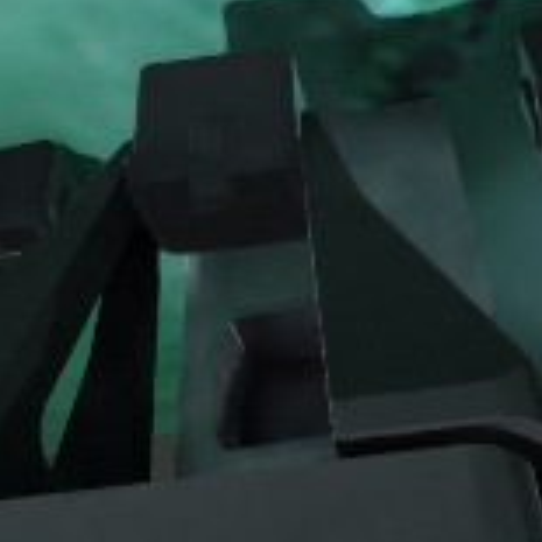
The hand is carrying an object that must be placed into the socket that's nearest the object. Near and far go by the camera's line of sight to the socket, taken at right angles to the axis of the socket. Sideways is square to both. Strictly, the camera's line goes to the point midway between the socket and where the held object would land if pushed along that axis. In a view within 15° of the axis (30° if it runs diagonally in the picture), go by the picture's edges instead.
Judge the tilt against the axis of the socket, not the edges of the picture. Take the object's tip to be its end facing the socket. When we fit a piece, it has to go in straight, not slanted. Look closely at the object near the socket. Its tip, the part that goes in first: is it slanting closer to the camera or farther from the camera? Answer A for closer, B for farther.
B

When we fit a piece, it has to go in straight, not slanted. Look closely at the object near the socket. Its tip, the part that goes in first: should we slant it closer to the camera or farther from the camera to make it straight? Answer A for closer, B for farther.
A

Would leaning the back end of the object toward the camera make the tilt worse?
Yes

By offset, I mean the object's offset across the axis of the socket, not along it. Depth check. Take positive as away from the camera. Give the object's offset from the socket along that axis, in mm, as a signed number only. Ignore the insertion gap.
+21

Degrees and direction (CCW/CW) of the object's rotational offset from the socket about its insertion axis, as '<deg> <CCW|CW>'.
2 CW
